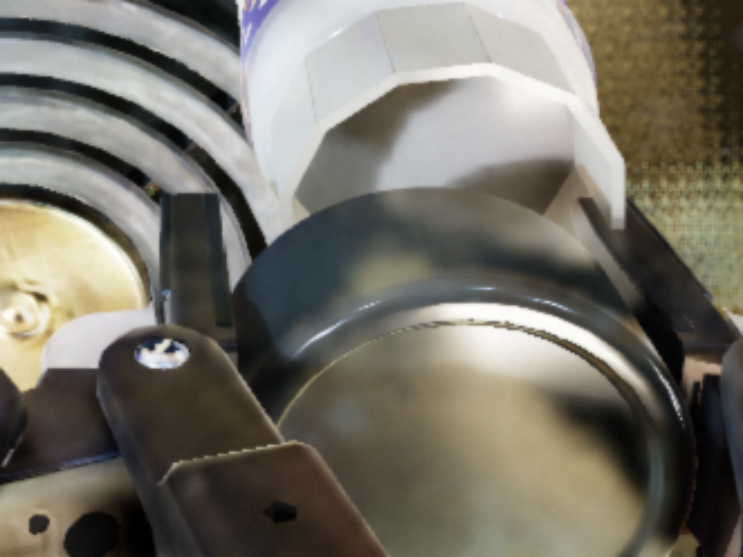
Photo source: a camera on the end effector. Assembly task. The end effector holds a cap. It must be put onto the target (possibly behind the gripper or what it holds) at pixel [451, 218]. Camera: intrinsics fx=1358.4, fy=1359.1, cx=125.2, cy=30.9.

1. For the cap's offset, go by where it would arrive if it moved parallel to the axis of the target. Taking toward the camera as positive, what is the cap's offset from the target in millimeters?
-9.9 mm
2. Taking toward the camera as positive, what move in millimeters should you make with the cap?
9.9 mm
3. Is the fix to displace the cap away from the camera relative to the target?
No
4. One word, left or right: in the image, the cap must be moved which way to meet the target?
right
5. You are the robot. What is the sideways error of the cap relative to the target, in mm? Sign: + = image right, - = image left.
-8.0 mm
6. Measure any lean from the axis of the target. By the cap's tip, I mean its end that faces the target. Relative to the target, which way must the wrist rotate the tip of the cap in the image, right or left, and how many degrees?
Right, 3 degrees
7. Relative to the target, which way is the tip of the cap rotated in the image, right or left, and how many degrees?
Left, 3 degrees
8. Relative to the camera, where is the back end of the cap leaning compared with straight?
Toward the camera
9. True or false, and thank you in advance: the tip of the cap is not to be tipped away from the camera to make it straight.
True
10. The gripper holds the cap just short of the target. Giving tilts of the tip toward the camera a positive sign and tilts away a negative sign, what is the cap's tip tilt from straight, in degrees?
-3°
